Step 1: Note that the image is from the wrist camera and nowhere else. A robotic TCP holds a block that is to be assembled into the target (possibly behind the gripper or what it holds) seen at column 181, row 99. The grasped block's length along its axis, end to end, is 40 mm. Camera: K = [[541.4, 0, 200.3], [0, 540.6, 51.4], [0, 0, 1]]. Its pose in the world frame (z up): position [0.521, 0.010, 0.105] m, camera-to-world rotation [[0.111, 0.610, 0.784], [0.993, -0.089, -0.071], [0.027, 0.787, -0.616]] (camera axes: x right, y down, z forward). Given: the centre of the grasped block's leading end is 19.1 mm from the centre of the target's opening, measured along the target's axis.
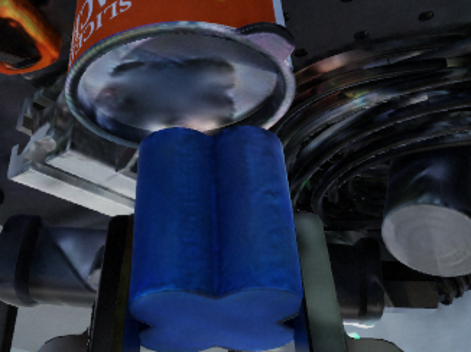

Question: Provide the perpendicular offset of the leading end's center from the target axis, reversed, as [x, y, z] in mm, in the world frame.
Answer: [-5.6, -6.9, 0.0]
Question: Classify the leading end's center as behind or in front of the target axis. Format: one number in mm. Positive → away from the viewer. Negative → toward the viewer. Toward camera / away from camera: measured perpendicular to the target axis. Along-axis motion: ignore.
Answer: +4.8
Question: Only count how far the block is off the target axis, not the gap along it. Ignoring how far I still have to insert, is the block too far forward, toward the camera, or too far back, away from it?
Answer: It's too far back.
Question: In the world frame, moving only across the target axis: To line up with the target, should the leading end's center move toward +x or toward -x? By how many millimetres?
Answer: -x, 5.6 mm
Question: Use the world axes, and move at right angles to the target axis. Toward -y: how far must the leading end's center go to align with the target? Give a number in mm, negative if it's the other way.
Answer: +6.9
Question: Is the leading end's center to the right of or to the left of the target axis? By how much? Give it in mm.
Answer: Right, 7.5 mm
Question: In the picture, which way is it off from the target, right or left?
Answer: right
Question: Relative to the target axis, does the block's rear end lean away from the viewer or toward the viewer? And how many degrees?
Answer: Toward, 8°
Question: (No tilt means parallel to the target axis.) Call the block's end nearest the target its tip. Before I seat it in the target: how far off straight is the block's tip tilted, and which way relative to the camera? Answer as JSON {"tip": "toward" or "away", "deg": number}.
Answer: {"tip": "away", "deg": 8}
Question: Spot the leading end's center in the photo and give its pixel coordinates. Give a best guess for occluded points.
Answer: (210, 168)
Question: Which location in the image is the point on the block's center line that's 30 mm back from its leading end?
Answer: (214, 279)
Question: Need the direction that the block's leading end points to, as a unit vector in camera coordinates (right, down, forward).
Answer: [-0.02, -0.69, 0.72]
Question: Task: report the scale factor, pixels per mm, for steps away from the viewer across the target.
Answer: 1.9
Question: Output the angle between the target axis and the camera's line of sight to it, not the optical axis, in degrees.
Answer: 57°
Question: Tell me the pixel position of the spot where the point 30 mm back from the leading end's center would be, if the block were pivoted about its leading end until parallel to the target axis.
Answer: (215, 285)
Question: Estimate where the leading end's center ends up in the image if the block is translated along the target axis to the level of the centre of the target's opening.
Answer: (207, 107)
